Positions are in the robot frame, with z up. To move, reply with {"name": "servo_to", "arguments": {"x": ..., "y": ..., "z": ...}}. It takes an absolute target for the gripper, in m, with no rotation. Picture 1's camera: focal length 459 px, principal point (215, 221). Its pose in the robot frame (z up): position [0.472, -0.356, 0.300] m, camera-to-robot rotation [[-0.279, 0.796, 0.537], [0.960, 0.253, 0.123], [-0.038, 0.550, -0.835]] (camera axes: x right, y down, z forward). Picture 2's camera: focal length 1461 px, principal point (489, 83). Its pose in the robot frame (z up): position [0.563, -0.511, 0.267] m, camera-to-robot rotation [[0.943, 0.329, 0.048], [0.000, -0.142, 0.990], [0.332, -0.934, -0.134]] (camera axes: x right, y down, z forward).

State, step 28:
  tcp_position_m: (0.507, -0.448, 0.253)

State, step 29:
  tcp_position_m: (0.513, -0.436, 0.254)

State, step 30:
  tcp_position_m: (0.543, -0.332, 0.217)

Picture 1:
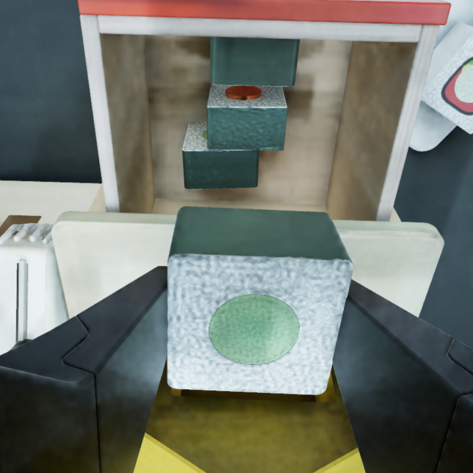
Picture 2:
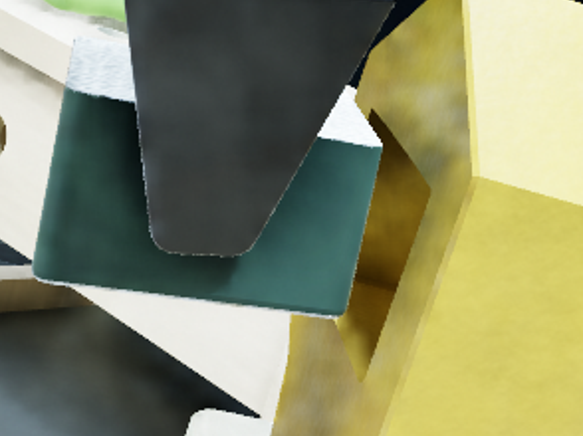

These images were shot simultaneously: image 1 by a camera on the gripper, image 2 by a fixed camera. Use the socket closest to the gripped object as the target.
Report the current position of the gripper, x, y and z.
(0.543, -0.332, 0.217)
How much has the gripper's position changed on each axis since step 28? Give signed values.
(0.036, 0.116, -0.036)
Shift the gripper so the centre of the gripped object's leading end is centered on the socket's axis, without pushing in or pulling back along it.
{"name": "servo_to", "arguments": {"x": 0.542, "y": -0.330, "z": 0.212}}
